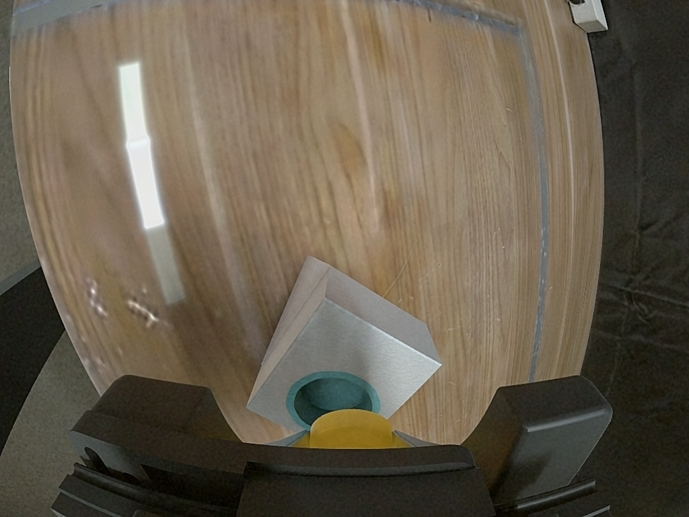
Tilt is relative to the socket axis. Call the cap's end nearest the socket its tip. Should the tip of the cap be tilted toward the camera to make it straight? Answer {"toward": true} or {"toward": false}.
{"toward": false}

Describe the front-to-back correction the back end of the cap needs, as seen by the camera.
Leaning toward the camera

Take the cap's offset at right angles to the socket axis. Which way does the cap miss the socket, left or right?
right

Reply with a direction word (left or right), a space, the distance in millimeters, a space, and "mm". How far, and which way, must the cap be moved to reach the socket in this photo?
left 10.0 mm

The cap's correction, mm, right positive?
-10.0 mm
